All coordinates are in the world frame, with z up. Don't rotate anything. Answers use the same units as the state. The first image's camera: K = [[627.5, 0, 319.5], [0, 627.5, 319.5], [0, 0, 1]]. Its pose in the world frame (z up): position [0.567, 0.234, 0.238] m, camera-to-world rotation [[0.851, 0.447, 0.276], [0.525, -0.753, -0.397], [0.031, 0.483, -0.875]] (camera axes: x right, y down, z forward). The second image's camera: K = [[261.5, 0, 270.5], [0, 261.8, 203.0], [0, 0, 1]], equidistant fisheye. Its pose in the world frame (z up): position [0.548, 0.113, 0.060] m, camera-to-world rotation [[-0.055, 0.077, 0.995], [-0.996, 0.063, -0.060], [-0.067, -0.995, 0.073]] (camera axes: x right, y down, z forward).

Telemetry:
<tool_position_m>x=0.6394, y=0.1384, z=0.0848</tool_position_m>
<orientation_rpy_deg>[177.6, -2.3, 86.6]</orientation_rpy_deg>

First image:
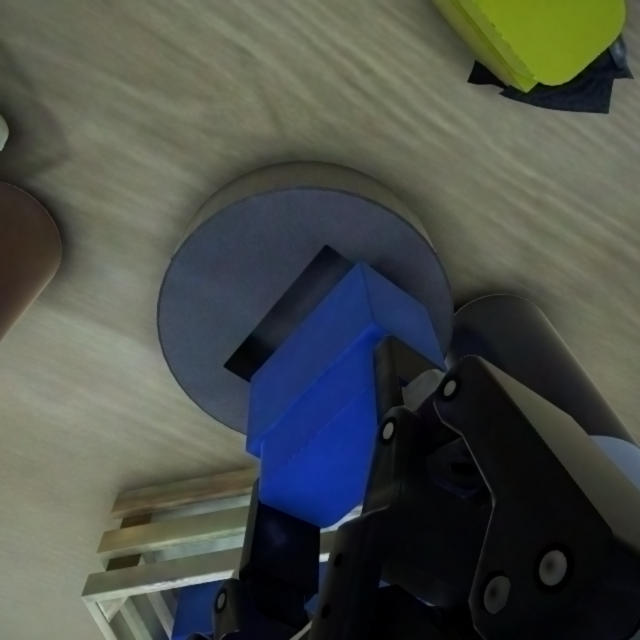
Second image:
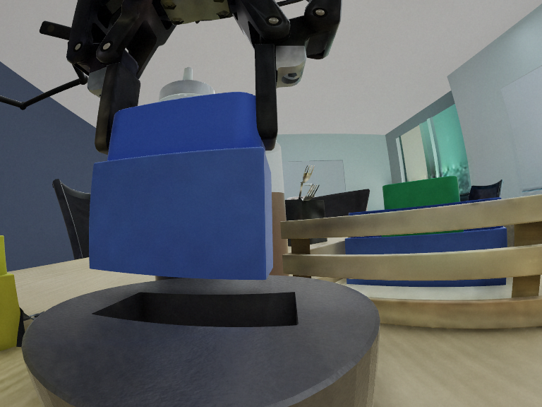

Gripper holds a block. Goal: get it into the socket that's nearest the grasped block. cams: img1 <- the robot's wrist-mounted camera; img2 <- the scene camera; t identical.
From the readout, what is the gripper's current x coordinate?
0.6394
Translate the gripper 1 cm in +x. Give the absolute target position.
x=0.6494, y=0.1384, z=0.0848
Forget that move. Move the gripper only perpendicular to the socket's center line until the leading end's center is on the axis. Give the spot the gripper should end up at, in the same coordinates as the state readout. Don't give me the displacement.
x=0.6310, y=0.1323, z=0.0848
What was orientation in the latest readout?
[177.6, -2.3, 86.6]
